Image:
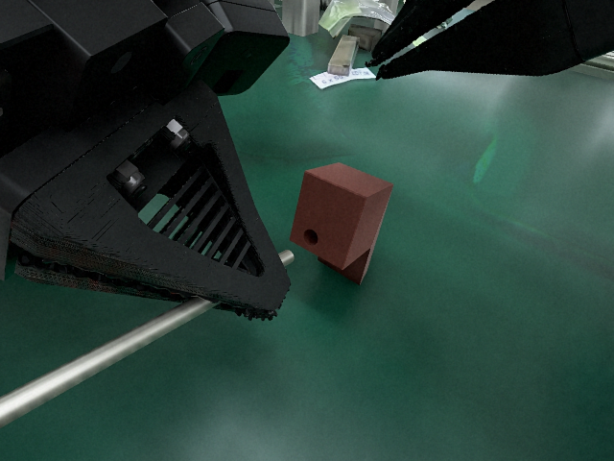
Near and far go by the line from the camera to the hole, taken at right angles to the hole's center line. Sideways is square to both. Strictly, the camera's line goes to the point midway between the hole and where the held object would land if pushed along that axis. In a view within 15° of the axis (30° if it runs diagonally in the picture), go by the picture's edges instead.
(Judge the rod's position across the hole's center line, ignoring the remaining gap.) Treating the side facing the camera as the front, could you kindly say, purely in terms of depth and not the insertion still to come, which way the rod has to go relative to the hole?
Toward the back
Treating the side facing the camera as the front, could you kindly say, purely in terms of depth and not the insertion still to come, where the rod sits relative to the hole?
In front of it
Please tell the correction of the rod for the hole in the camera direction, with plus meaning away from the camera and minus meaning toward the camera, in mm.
+7.8 mm
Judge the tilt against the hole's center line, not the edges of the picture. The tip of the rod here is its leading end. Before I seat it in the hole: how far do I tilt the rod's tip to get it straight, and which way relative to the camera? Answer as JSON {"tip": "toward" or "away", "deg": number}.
{"tip": "away", "deg": 5}
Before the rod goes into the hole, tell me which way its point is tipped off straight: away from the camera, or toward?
Toward
